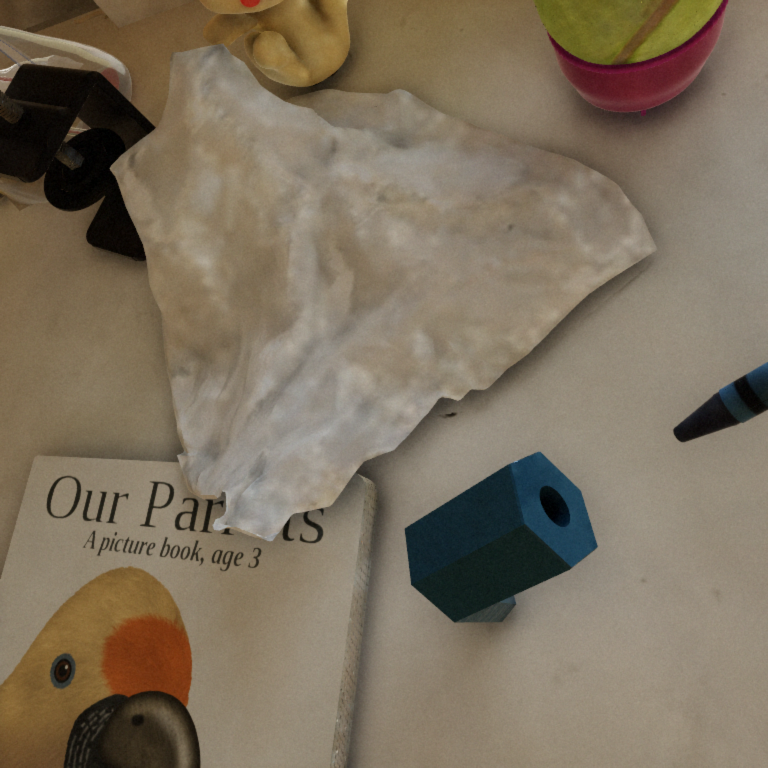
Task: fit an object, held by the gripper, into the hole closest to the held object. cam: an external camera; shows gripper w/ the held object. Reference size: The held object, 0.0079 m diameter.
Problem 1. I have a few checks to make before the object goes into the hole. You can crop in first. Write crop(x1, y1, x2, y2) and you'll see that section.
crop(418, 310, 768, 660)
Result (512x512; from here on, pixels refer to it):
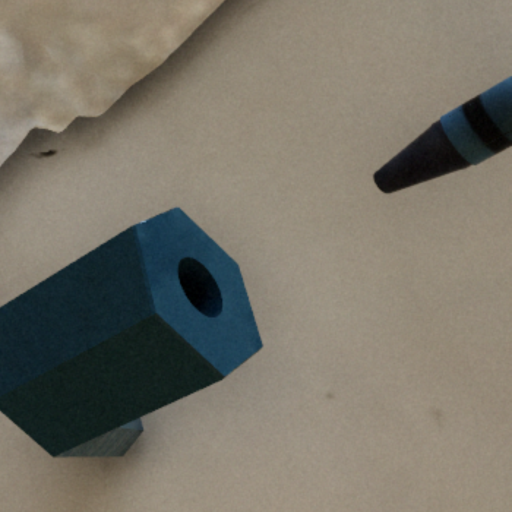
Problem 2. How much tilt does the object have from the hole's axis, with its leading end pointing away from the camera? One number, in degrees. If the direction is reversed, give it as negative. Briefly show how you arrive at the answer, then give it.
If it were straight, the object would be seen about 71° from end-on
It's seen about 72° from end-on
Its rear end leans 72 - 71 = 1° away from the camera, so its leading end points towards the camera
So: -1
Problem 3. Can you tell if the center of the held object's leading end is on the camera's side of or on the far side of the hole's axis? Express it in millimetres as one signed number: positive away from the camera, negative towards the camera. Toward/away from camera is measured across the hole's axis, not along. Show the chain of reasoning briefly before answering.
Leading end at (379, 184), hole at (200, 286)
Gap along the axis ≈ 29.2 mm
Pushed straight in, it lands at (221, 270)
Its miss has a component of 26.5 px away from the camera
Scale that way ≈ 3.12 px/mm
Offset = 26.5 / 3.12 = 8.5 mm
So: 8.5
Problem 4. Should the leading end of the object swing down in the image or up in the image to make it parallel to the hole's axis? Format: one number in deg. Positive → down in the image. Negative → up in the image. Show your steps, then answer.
Leading end at (379, 184)
10 mm back along its center line: (442, 149)
If it were straight, that would be at (442, 150)
The difference has a component of 0.8 px up in the image
At about 7.54 px/mm, that's 0.8 / 7.54 = 0.1 mm
Its rear end leans asin(0.1 / 10) = 1° that way, so its leading end points down in the image
So: -1
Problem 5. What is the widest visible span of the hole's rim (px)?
68
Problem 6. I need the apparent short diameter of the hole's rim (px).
33
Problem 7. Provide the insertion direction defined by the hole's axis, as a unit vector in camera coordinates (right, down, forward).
[-0.62, 0.52, 0.59]
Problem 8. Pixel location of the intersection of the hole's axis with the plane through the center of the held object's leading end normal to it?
(363, 199)
